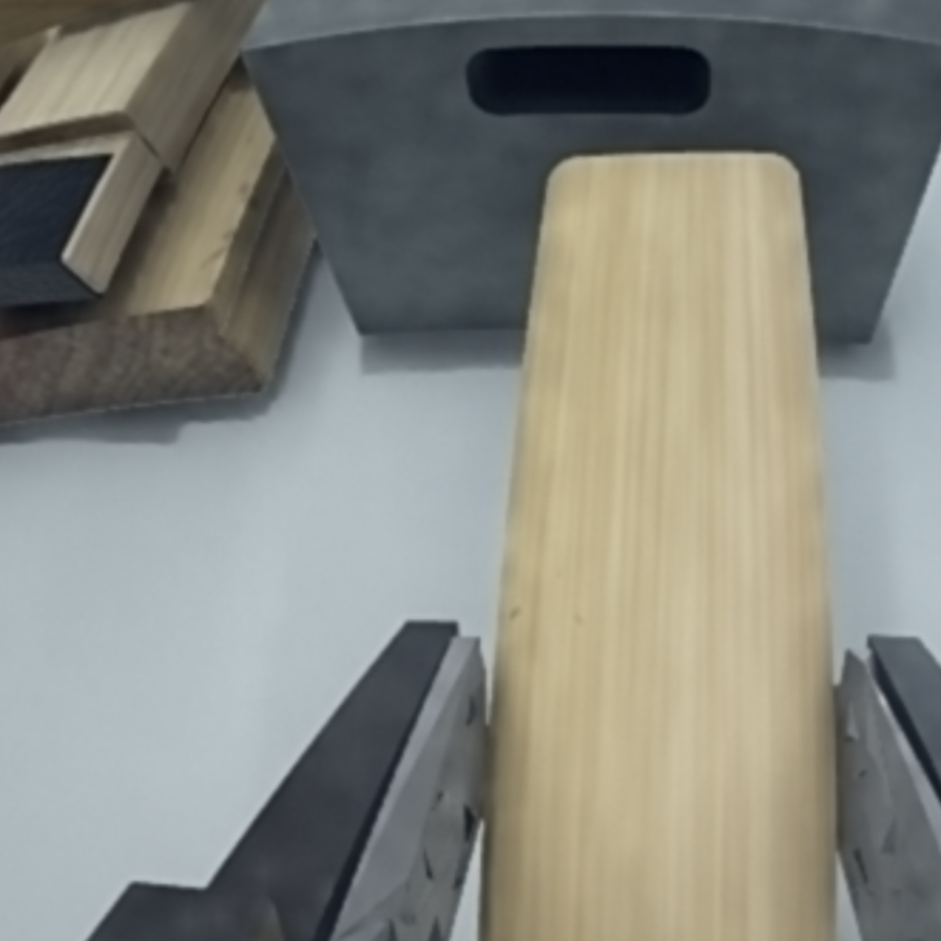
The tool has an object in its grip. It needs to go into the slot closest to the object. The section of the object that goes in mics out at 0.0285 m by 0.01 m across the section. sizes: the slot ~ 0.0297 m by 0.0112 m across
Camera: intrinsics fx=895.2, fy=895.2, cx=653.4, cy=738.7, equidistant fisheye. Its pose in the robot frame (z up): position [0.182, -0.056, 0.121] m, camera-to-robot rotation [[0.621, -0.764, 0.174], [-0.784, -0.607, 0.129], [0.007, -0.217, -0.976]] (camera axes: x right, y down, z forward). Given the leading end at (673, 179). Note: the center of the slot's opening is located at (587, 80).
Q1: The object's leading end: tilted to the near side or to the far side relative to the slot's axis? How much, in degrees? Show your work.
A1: Leading end at (673, 179)
50 mm back along its center line: (665, 560)
If it were straight, that would be at (662, 562)
The difference has a component of 2.6 px to the near side
At about 4.63 px/mm, that's 2.6 / 4.63 = 0.6 mm
Its tail end leans asin(0.6 / 50) = 1° that way, so its leading end points to the far side
So: Far side, 1°

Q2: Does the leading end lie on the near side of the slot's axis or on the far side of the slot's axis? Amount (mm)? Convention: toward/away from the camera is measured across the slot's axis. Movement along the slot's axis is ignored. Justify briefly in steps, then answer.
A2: Leading end at (673, 179), slot at (587, 80)
Gap along the axis ≈ 13.9 mm
Pushed straight in, it lands at (675, 110)
Its miss has a component of 24.7 px to the far side
Scale that way ≈ 6.04 px/mm
Offset = 24.7 / 6.04 = 4.1 mm
So: Far side, 4.1 mm

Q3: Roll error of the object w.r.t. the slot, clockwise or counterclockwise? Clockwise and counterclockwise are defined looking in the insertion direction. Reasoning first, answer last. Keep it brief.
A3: Across its leading end, its midline runs from (553, 184) to (796, 179)
Matched to the slot, that would run from (551, 178) to (795, 186)
So it's rolled about 4° counterclockwise
So: Counterclockwise

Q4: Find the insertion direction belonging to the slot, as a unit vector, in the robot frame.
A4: [0.80, 0.60, 0.00]

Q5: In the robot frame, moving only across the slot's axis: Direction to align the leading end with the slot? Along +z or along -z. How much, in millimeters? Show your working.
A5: Move right ≈ -11.1 mm, along [0.60, -0.80, -0.07]
Move to the far side ≈ -4.1 mm, along [-0.04, 0.06, -1.00]
z: -11.1 × -0.07 + -4.1 × -1.0 = 4.9 mm
So: +z, 4.9 mm

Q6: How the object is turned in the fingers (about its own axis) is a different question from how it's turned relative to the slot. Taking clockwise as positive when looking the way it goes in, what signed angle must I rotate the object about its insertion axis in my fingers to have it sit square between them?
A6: 5°

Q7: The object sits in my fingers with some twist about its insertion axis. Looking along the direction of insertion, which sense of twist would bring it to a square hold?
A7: Clockwise

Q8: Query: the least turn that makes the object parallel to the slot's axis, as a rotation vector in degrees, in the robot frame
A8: [0, 0, 0]

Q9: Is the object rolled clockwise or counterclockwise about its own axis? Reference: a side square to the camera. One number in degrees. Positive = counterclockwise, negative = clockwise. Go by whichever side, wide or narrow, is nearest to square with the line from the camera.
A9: 3

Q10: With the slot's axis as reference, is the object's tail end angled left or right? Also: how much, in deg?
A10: 0°

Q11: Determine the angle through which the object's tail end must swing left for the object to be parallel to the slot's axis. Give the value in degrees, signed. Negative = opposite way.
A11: 0

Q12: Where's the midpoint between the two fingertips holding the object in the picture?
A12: (660, 719)

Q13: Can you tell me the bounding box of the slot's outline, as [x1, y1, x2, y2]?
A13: [465, 44, 711, 115]

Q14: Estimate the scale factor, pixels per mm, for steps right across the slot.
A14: 8.3

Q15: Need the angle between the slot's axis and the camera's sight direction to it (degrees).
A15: 36°

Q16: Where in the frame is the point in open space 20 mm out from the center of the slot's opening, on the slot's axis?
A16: (574, 181)
